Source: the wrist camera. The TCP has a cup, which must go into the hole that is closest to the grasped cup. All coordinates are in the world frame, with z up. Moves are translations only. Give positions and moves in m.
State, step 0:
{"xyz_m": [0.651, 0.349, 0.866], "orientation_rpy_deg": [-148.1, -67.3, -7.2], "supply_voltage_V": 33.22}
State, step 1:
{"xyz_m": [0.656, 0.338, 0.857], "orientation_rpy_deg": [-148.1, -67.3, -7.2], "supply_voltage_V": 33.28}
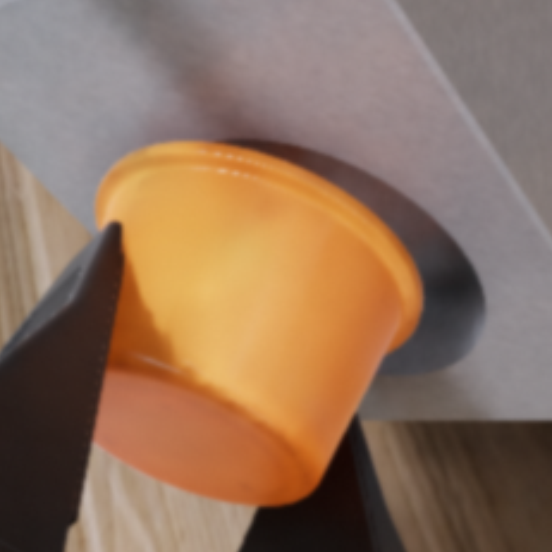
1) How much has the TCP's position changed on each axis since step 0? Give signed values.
[0.005, -0.011, -0.009]
